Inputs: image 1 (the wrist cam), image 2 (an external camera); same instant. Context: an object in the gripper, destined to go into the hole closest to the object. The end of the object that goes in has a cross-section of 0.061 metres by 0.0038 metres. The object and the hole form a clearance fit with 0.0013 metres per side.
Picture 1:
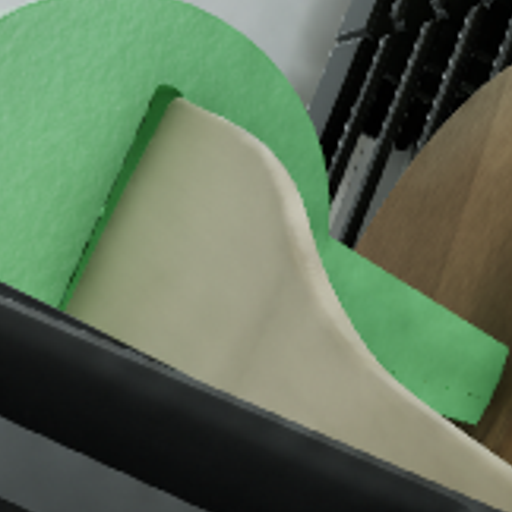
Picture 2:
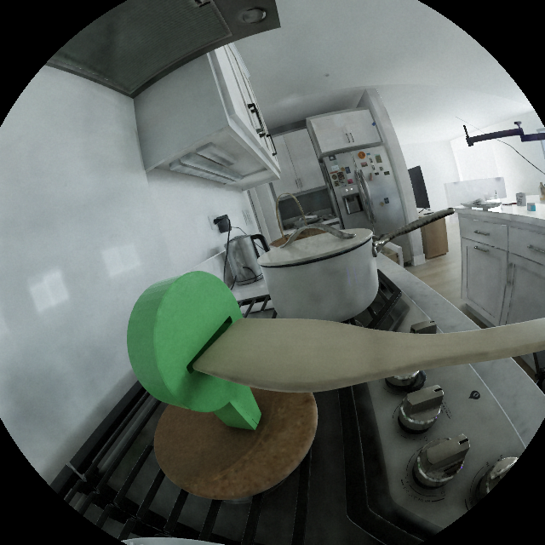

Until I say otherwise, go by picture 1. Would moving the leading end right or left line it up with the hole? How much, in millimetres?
0 mm

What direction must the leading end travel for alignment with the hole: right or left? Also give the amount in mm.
0 mm

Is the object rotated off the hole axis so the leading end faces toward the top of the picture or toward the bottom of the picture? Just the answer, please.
up
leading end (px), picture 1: (115, 217)
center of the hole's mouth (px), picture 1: (113, 217)
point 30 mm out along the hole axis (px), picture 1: (145, 228)
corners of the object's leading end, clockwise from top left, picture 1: (166, 102), (178, 108), (65, 331), (53, 326)
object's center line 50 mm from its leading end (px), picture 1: (182, 278)
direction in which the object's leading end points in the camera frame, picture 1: [-0.31, -0.21, 0.93]
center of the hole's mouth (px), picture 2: (212, 341)
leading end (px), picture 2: (217, 340)
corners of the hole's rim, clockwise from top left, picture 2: (230, 315), (232, 321), (190, 375), (185, 367)
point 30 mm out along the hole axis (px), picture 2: (249, 339)
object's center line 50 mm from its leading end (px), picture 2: (285, 349)
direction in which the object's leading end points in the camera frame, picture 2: [-0.90, 0.05, 0.43]
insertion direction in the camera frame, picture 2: [-0.92, 0.19, 0.34]
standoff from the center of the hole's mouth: 4 mm
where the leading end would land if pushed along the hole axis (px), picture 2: (212, 340)
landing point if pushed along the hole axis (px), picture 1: (111, 216)

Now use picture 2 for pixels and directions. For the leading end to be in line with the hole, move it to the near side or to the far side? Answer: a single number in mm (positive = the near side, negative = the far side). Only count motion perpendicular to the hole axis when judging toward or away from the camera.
0
